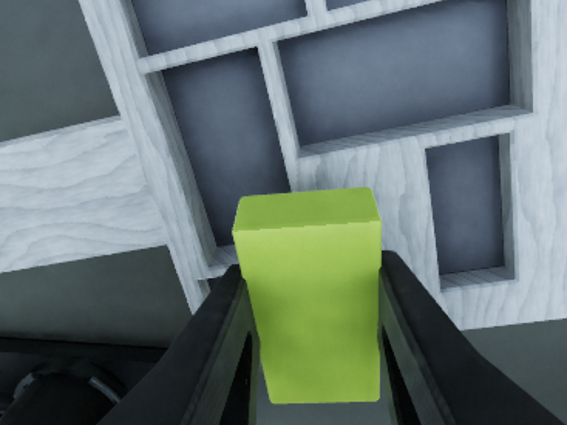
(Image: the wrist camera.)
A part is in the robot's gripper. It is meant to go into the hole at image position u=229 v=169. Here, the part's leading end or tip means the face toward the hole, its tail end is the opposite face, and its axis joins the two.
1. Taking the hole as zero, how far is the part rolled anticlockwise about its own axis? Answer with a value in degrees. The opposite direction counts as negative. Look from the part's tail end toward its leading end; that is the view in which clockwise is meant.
-7

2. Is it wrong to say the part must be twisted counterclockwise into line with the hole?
No

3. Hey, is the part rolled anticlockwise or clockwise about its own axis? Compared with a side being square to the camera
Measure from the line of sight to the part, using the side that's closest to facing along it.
anticlockwise

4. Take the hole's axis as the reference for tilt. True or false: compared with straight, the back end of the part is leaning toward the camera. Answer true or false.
false

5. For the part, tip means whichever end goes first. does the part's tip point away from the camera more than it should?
no

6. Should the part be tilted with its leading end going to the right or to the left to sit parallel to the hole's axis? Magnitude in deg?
5 degrees right

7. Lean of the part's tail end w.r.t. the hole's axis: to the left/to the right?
right

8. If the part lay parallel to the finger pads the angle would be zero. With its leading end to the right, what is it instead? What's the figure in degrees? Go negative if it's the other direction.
0

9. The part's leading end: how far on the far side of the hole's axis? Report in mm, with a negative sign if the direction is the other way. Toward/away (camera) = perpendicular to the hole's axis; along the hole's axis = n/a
17.9
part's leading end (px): [314, 286]
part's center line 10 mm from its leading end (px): [315, 319]
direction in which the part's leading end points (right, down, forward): [0.05, -0.51, 0.86]
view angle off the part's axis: 46 degrees
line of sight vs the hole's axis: 22 degrees
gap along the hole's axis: 19.9 mm
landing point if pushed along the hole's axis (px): [314, 246]
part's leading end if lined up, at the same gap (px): [212, 196]
